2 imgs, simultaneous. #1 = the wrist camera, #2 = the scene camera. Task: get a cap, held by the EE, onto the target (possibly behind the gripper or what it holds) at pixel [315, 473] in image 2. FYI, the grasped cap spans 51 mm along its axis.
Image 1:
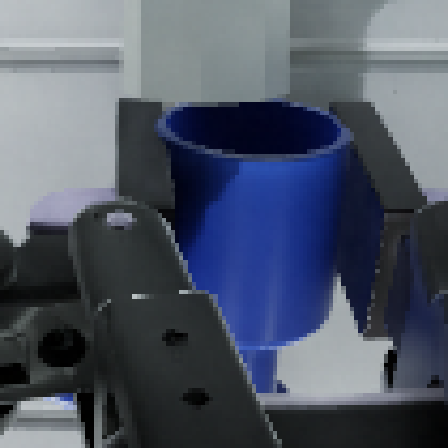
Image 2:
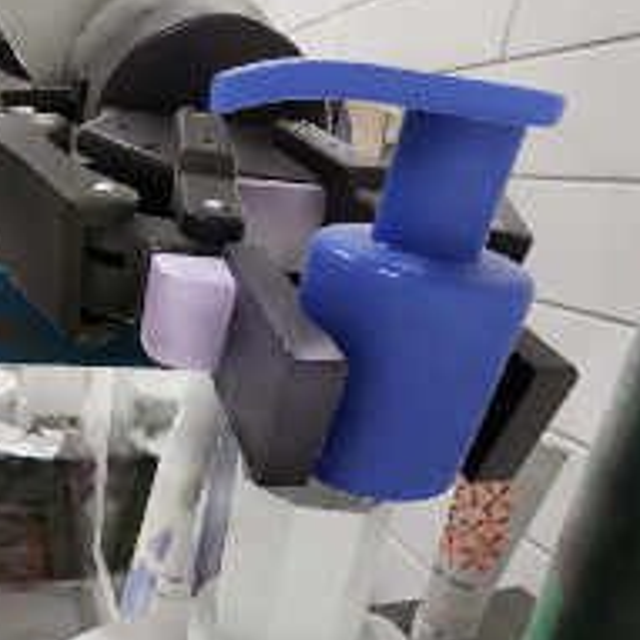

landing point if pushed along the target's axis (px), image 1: (254, 93)
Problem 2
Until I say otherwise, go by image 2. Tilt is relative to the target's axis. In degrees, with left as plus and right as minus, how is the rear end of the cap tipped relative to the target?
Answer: -4°
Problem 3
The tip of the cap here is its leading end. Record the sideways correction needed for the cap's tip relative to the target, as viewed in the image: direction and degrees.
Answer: Right, 4°
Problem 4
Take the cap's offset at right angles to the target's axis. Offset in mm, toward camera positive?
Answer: -5 mm
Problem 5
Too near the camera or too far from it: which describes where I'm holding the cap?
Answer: Too far from it.
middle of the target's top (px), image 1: (205, 92)
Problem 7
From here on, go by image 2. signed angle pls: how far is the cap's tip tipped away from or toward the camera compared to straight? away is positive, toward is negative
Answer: +9°
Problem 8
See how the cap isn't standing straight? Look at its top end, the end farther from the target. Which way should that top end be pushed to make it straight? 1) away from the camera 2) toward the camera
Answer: 1
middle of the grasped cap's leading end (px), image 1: (253, 125)
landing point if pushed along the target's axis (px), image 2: (353, 469)
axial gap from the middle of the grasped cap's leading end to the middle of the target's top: 5 mm
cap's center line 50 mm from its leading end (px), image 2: (473, 93)
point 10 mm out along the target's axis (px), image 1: (204, 158)
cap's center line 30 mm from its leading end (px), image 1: (240, 301)
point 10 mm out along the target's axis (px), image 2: (327, 414)
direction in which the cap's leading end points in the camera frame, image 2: [-0.13, 0.86, 0.50]
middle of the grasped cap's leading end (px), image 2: (359, 442)
